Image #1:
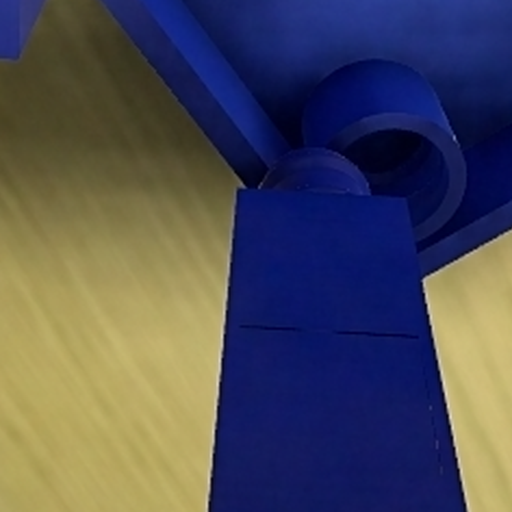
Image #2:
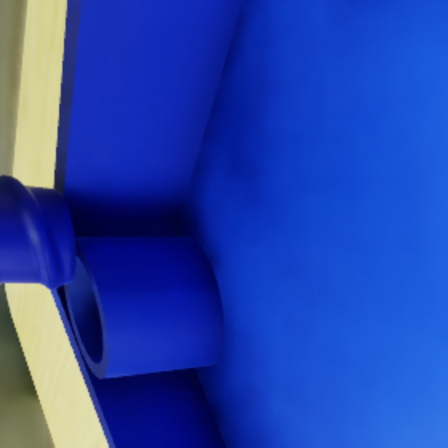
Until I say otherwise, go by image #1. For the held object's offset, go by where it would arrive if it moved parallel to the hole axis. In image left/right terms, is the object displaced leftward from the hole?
Yes
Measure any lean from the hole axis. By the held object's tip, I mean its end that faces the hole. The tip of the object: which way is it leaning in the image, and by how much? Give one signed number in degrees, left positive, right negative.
-4°
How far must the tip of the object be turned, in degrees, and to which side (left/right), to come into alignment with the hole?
4 degrees, left
